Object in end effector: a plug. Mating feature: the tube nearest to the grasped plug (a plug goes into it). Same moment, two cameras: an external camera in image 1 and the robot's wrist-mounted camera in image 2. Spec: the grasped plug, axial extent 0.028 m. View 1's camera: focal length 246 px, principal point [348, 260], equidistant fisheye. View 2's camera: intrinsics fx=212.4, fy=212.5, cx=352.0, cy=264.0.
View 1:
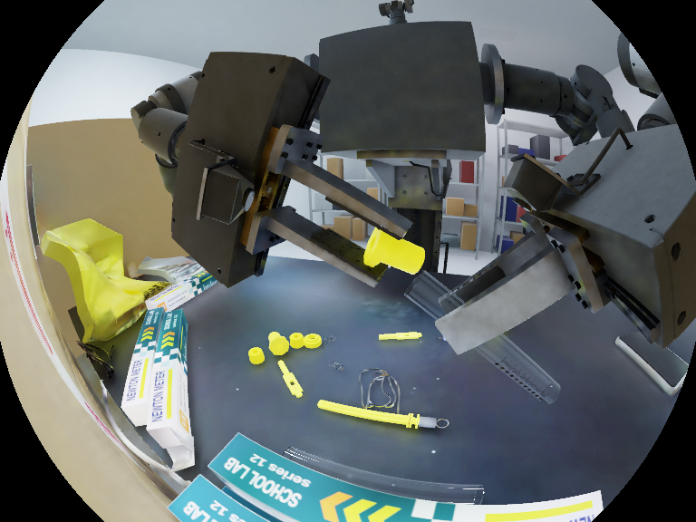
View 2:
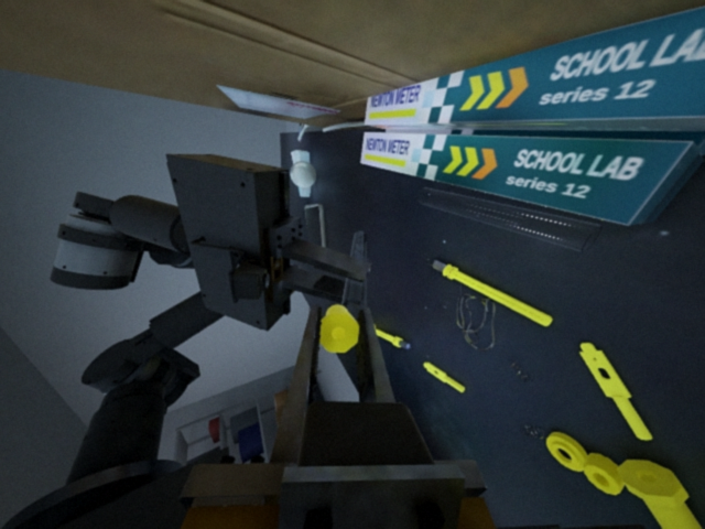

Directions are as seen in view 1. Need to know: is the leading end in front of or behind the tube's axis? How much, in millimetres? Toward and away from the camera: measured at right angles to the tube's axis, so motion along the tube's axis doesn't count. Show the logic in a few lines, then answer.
View 1: leading end at [417, 261], tube at [414, 282]
View 2: leading end at [337, 315], tube at [353, 310]
Let g be the gap along the axis, d the offset away from view 1's camera, and s the offset downward in view 1
s ≈ -10.9 mm
In view 1 it looks 5.5 mm out along the axis: 0.99 g + 0.13 d = 5.5
In view 2 it looks 4.3 mm out along the axis: 0.66 g + 0.72 d - 0.22 s = 4.3
Solving: g = 5.9 mm, d = -2.8 mm
=> 2.8 mm in front
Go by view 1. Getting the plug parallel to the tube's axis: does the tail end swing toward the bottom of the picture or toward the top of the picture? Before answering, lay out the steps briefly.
Leading end at [417, 261]
20 mm back along its center line: [386, 248]
If it were straight, that would be at [389, 240]
The difference has a component of 8.6 px toward the bottom of the picture
At about 1.79 px/mm, that's 8.6 / 1.79 = 4.8 mm
Its tail end leans asin(4.8 / 20) = 14° that way, so its leading end points toward the top of the picture
=> Up
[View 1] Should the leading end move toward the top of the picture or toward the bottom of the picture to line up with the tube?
Down
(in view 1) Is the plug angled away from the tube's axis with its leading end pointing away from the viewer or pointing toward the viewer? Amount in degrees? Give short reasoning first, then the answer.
If it were straight, the plug would be seen about 85° from end-on
It's seen about 66° from end-on
Its tail end leans 85 - 66 = 19° toward the viewer, so its leading end points away from the viewer
=> 19° away
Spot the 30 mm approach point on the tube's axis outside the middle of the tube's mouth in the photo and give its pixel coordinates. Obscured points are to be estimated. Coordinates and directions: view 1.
[373, 251]
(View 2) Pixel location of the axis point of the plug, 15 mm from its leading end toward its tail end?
[337, 324]
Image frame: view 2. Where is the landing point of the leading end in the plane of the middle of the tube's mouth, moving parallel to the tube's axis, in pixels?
[338, 309]
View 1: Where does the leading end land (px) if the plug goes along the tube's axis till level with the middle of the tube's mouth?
[425, 267]
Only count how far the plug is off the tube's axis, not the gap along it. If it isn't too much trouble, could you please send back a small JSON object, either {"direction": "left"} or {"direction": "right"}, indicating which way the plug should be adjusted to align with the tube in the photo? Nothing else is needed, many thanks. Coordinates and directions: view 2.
{"direction": "right"}
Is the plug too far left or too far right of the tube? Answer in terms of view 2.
left
